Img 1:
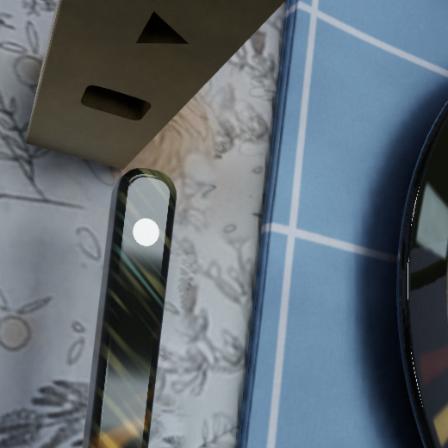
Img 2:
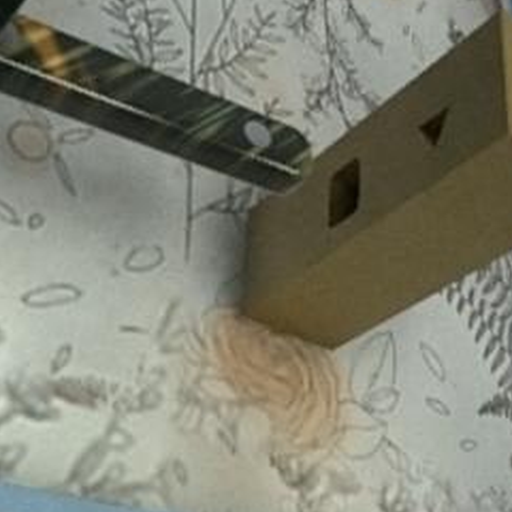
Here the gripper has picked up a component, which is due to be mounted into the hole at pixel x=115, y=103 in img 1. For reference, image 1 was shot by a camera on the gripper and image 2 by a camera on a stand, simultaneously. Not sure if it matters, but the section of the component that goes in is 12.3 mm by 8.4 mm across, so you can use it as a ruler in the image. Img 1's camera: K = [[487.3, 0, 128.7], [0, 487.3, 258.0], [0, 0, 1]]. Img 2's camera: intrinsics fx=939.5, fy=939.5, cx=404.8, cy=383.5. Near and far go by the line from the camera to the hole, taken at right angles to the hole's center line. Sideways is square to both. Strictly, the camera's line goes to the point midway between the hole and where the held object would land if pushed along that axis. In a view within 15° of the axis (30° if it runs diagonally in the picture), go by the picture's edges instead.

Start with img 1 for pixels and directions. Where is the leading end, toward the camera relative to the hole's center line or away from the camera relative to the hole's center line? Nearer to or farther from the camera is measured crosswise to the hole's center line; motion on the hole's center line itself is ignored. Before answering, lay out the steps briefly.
Img 1: leading end at [146, 171], hole at [115, 103]
Img 2: leading end at [304, 168], hole at [344, 192]
Let g be the gap along the axis, d the offset away from img 1's camera, and s the offset to the right in img 1
s ≈ 9.1 mm
In img 1 it looks 11.8 mm out along the axis: 0.89 g + 0.45 d - 0.02 s = 11.8
In img 2 it looks -0.7 mm across the axis (down is positive): 0.83 d + 0.56 s = -0.7
Solving: g = 17.0 mm, d = -7.0 mm
So: toward

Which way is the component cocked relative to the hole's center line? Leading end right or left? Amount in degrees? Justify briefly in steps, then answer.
Leading end at [146, 171]
50 mm back along its center line: [118, 419]
If it were straight, that would be at [103, 421]
The difference has a component of 15.3 px right
At about 5.19 px/mm, that's 15.3 / 5.19 = 2.9 mm
Its back end leans asin(2.9 / 50) = 3° that way, so its leading end points left
So: left, 3°

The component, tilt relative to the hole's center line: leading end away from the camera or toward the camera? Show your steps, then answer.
If it were straight, the component would be seen about 70° from end-on
It's seen about 75° from end-on
Its back end leans 75 - 70 = 5° away from the camera, so its leading end points toward the camera
So: toward
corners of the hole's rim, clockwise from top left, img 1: [88, 82], [154, 103], [139, 122], [78, 104]
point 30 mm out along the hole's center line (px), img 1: [91, 232]
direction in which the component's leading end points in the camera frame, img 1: [0.11, -0.99, 0.09]
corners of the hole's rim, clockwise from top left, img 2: [329, 177], [360, 153], [359, 209], [327, 231]
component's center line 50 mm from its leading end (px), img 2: [50, 68]
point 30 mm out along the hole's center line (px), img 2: [226, 131]
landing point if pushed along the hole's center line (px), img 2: [369, 202]
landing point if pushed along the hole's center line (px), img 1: [159, 96]

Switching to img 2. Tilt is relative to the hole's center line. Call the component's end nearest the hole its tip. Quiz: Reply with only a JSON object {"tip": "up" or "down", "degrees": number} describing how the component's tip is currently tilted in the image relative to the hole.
{"tip": "up", "degrees": 6}

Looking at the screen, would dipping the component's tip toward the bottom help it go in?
Yes

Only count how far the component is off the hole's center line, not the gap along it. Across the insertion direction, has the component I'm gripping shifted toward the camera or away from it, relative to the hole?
It has shifted toward the camera.

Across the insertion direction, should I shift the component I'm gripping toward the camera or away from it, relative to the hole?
I should shift it away from the camera.
